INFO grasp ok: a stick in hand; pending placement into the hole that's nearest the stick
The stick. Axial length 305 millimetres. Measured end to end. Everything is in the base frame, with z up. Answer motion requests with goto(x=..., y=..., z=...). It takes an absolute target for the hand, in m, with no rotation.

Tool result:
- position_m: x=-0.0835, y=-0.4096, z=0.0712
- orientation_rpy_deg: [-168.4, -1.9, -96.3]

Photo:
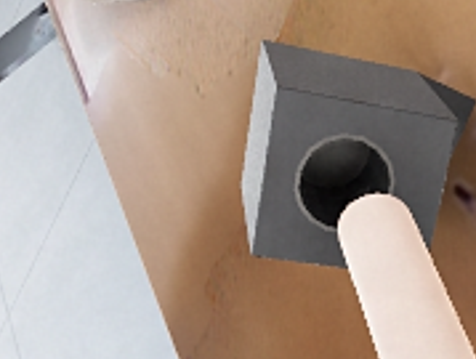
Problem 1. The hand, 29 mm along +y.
goto(x=-0.0835, y=-0.3806, z=0.0712)
